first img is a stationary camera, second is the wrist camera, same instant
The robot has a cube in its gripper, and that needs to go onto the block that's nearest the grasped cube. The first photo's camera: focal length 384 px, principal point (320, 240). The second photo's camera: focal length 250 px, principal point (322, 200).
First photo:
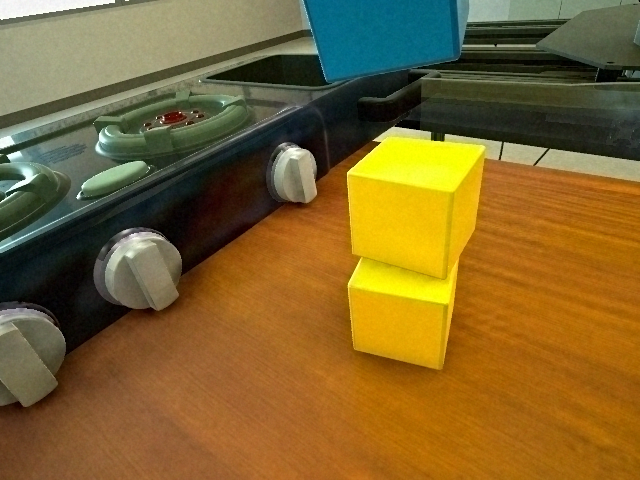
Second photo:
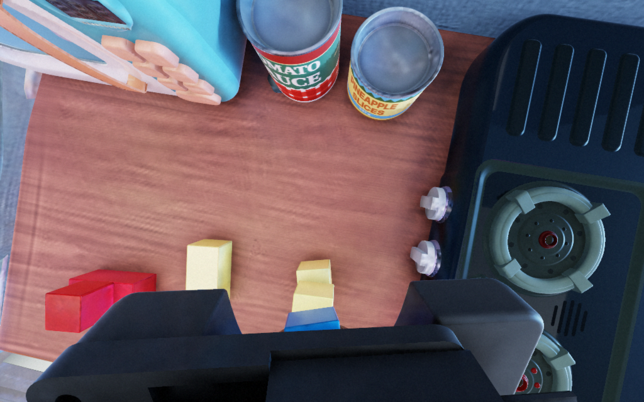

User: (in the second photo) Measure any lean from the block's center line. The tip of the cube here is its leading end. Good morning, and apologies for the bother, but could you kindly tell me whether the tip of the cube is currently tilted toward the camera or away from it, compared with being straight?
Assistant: Away
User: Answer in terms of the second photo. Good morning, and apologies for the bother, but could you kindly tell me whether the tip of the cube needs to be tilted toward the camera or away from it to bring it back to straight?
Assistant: Toward
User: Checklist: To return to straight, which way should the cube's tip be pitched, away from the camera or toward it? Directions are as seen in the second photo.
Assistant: The tip should be pitched 12° toward the camera.
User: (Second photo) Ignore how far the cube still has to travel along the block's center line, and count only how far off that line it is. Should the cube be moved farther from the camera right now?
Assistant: Yes
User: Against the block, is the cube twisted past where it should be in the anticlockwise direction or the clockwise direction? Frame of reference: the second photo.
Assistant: anticlockwise
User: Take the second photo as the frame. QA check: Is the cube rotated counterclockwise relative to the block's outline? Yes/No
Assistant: Yes
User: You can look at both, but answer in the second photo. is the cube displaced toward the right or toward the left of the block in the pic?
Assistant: toward the right
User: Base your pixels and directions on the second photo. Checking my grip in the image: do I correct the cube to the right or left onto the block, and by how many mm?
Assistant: Left, 3 mm
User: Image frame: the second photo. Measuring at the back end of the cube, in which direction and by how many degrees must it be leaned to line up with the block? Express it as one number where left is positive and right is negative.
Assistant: +4°
